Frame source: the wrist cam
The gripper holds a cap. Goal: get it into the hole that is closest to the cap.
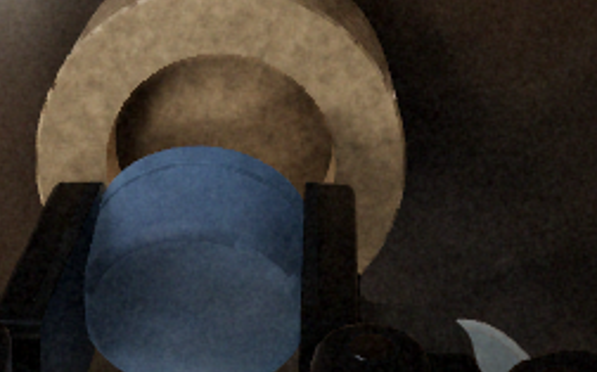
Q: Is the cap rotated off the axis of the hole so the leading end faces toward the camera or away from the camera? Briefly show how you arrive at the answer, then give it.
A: If it were straight, the cap would be seen about 27° from end-on
It's seen about 44° from end-on
Its tail end leans 44 - 27 = 17° away from the camera, so its leading end points toward the camera
Answer: toward

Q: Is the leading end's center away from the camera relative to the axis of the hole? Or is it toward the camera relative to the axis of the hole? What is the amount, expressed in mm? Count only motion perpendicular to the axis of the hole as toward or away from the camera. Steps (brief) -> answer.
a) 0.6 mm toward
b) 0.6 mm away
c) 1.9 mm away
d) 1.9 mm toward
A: Leading end at [204, 229], hole at [220, 164]
Gap along the axis ≈ 18.0 mm
Pushed straight in, it lands at [212, 174]
Its miss has a component of 11.4 px away from the camera
Scale that way ≈ 5.99 px/mm
Offset = 11.4 / 5.99 = 1.9 mm
Answer: c

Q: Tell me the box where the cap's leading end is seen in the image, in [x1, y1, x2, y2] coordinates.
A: [96, 143, 311, 307]

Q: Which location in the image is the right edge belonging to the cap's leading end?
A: [311, 242]

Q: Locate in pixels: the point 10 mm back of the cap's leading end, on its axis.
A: [197, 283]

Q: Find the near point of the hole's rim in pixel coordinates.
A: [237, 54]

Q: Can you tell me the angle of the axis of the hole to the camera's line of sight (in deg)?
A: 24

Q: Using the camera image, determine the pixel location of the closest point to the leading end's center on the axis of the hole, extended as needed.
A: [212, 217]
